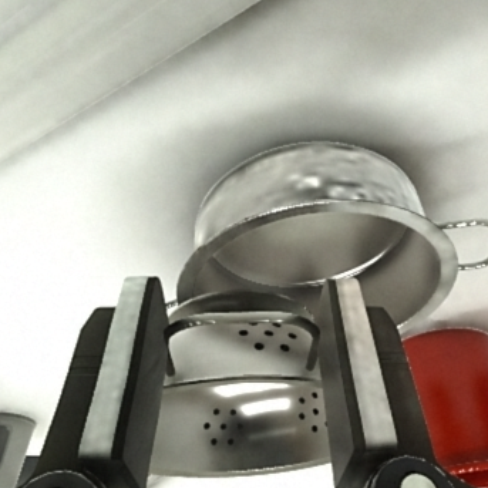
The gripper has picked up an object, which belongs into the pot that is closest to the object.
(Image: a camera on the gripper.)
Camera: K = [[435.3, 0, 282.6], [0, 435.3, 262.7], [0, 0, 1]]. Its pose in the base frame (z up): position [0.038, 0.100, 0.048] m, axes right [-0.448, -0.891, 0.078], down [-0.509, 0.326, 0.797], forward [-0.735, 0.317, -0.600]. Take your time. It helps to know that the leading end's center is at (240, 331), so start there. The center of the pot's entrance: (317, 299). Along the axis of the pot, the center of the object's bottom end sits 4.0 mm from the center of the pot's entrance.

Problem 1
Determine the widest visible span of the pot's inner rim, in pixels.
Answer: 256 px

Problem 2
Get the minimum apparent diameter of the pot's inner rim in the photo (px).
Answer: 136 px

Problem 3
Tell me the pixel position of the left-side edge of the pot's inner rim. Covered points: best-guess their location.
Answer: (192, 309)

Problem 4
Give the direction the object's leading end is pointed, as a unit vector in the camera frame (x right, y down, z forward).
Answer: [-0.08, -0.79, 0.61]

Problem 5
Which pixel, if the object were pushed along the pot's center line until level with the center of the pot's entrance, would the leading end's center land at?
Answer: (240, 321)

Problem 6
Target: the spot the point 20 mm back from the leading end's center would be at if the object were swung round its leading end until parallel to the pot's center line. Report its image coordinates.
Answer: (241, 381)

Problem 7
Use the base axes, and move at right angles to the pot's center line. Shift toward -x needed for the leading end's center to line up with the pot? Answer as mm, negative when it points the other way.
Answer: 2

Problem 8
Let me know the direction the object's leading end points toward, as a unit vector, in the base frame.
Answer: [-0.01, 0.00, -1.00]

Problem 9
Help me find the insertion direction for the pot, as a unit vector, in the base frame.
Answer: [0.00, 0.00, -1.00]

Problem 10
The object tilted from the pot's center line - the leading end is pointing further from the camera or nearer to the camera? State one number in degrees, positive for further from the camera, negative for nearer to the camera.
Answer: 0

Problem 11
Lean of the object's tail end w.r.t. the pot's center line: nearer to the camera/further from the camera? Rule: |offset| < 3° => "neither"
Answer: neither

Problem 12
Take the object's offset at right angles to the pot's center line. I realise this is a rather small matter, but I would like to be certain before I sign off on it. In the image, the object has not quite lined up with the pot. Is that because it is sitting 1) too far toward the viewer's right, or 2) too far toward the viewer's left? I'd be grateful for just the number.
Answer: 2

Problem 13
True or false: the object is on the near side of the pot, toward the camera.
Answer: False
